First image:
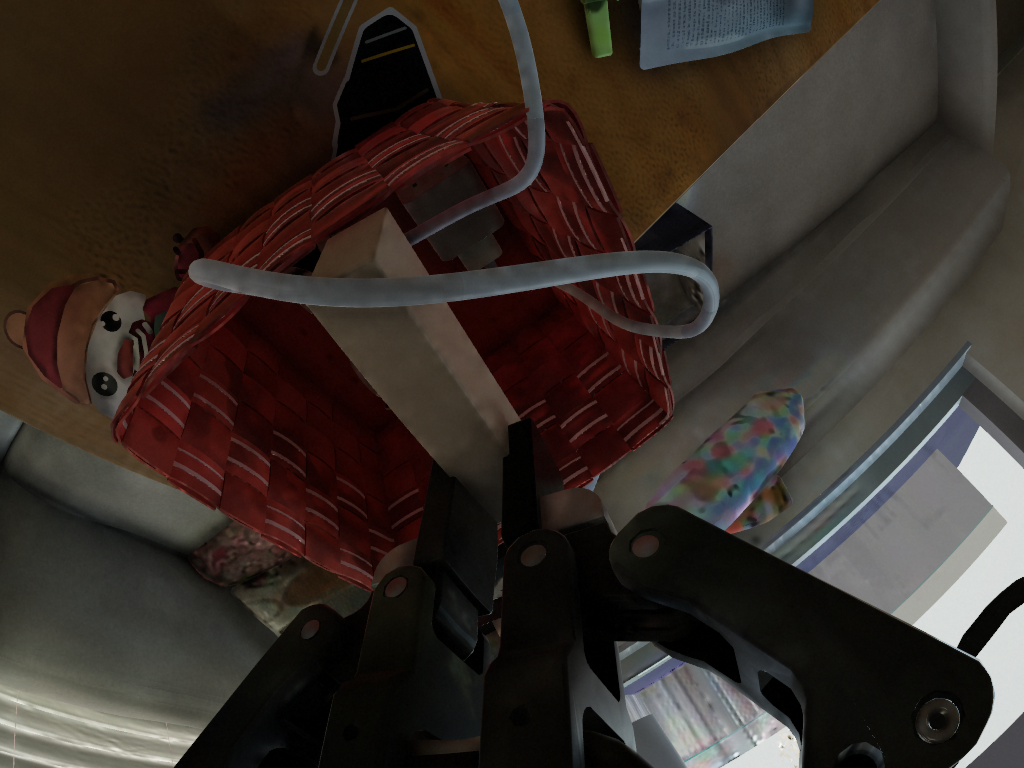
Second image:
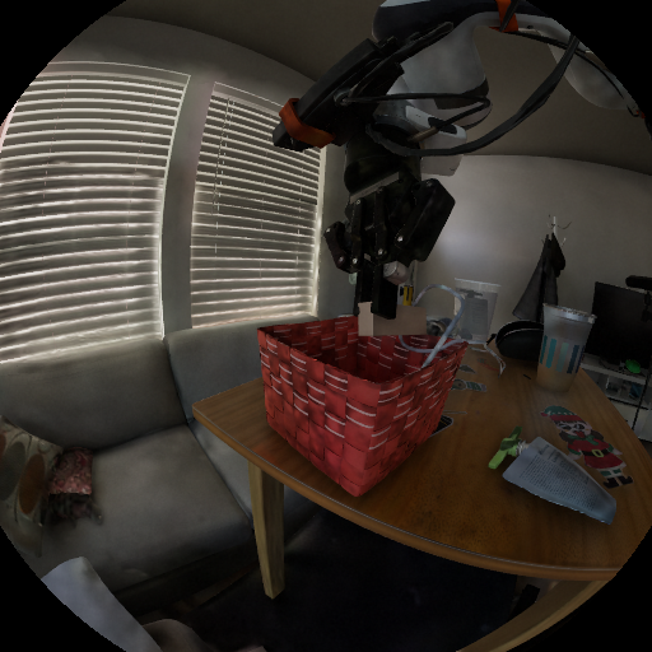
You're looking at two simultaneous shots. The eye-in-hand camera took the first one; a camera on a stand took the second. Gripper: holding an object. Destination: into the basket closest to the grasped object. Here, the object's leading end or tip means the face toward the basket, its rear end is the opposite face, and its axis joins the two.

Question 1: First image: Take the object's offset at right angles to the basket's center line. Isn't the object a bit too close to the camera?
Yes
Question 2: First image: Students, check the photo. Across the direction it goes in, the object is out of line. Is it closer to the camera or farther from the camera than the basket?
Closer
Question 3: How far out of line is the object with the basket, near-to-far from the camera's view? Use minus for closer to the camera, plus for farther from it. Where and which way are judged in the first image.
-26.8 mm
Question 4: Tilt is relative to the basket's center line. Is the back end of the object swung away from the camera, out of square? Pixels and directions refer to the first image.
No
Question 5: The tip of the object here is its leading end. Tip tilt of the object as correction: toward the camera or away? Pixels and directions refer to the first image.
As correction, the tip should be tilted 4° toward the camera.
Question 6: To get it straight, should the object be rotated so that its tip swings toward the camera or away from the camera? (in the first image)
Toward the camera
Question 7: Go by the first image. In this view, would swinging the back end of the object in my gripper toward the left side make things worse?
Yes
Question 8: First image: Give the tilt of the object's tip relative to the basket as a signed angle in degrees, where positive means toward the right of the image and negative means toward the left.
+14°
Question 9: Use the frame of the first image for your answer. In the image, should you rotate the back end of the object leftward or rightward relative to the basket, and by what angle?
Rightward, 14°
